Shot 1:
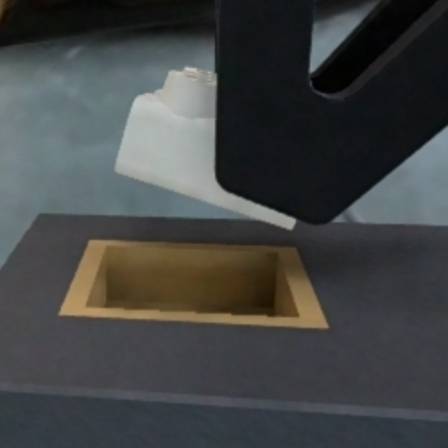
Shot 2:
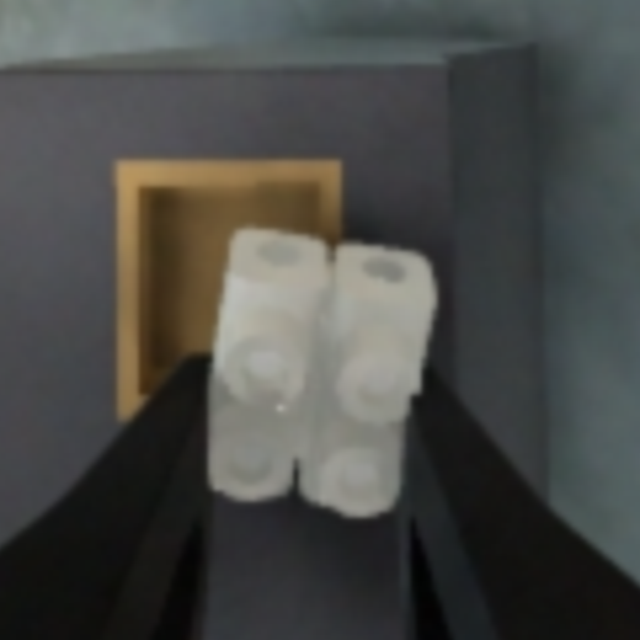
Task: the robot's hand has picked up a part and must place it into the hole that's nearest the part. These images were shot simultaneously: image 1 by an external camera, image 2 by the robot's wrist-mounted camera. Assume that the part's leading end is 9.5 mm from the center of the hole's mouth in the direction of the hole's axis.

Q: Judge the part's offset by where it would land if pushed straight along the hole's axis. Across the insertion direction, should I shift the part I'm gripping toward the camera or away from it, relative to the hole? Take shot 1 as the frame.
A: I should shift it toward the camera.
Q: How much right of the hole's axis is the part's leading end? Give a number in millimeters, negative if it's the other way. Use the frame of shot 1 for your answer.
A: 2.3
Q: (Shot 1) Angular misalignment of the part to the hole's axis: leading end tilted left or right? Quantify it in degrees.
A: left, 15°
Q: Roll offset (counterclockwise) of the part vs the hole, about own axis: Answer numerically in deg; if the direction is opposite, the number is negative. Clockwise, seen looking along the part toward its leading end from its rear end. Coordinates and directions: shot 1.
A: -10
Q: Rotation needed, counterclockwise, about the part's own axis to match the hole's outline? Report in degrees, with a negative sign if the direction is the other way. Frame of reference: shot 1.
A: 10
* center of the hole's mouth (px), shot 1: [190, 277]
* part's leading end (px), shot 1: [210, 188]
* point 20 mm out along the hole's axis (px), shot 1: [195, 125]
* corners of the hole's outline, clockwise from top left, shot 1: [105, 245], [278, 252], [300, 317], [84, 307]
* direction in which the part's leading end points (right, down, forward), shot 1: [-0.24, 0.92, 0.30]
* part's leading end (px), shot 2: [313, 337]
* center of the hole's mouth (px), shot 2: [229, 289]
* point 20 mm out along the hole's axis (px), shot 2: [209, 347]
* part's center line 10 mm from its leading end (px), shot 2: [313, 396]
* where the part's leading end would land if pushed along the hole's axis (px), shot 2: [315, 310]
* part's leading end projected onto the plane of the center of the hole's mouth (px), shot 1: [208, 251]
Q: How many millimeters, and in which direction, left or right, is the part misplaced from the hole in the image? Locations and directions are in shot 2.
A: 10.4 mm, right
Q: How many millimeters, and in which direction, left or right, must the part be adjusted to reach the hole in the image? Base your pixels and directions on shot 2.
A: 10.4 mm, left
